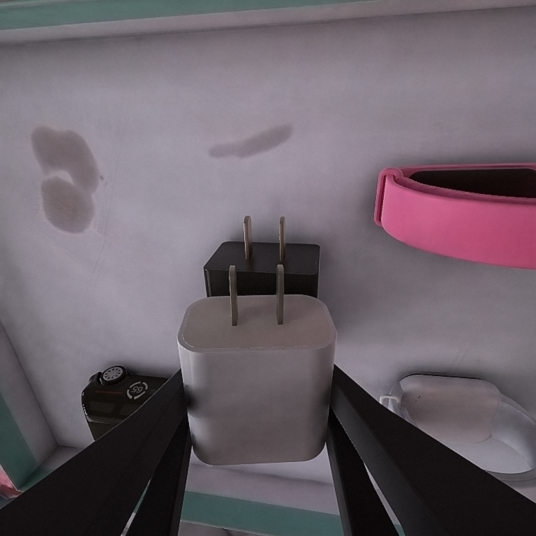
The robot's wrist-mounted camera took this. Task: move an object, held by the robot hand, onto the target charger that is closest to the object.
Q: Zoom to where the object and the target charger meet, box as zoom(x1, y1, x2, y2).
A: zoom(110, 150, 370, 410)
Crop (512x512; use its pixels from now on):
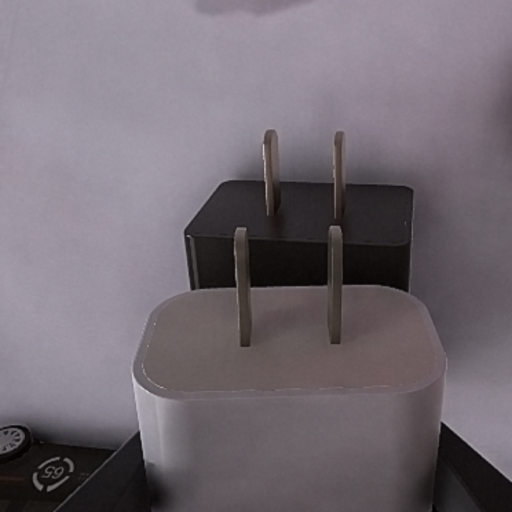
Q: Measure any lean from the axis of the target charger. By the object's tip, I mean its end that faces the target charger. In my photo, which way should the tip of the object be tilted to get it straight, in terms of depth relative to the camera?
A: Toward the camera
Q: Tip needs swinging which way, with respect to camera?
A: Toward the camera.
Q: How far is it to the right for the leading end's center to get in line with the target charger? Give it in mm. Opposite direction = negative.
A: -0.3
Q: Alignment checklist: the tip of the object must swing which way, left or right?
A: right
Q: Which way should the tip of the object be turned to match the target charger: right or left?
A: Right
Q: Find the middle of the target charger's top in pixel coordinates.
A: (296, 363)
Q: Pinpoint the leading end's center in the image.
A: (290, 389)
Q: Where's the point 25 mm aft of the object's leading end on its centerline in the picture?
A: (293, 500)
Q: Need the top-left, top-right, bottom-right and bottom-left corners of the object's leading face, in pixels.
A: (180, 288), (394, 283), (382, 474), (199, 481)
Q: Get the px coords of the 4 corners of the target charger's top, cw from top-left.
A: (183, 234), (407, 248), (395, 476), (208, 455)
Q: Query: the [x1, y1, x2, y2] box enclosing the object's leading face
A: [180, 283, 394, 481]
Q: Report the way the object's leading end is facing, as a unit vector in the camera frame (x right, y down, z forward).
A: [-0.05, -0.42, 0.91]
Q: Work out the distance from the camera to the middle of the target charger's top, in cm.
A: 12.5 cm
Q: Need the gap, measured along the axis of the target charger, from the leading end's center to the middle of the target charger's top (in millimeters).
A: 7.6 mm
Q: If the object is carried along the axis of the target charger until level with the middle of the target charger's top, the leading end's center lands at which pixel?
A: (297, 363)
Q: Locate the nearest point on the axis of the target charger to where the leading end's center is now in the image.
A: (288, 389)
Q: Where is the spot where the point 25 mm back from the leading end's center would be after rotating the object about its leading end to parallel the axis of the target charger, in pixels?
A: (256, 501)
